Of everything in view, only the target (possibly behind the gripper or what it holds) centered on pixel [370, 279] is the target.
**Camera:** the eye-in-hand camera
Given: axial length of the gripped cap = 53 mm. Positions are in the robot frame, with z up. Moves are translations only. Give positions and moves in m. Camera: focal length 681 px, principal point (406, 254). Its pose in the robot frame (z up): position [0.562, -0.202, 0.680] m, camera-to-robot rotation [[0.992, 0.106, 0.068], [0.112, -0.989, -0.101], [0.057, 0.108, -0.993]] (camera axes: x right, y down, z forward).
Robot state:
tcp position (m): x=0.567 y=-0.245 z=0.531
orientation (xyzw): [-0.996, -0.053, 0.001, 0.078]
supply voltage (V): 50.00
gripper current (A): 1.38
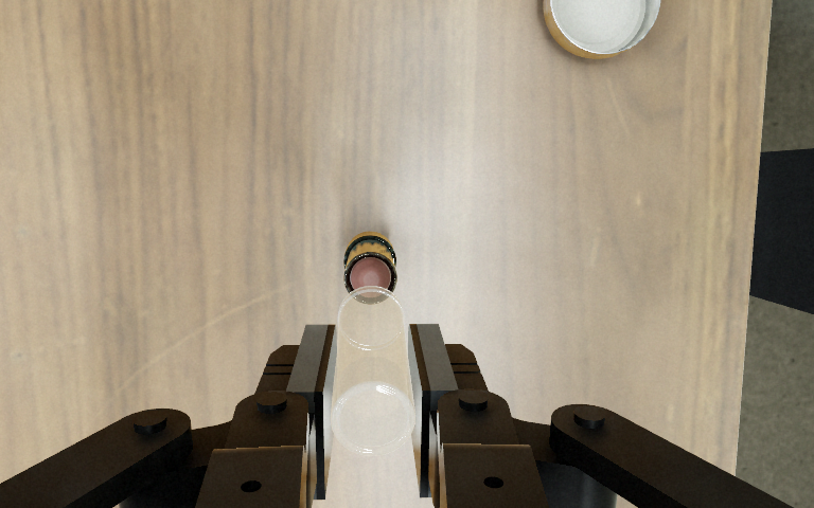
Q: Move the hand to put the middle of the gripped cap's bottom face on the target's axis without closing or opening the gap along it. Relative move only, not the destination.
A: x=-0.001 y=0.010 z=0.000
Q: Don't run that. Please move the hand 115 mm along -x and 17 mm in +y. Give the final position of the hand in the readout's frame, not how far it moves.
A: x=0.452 y=-0.228 z=0.531
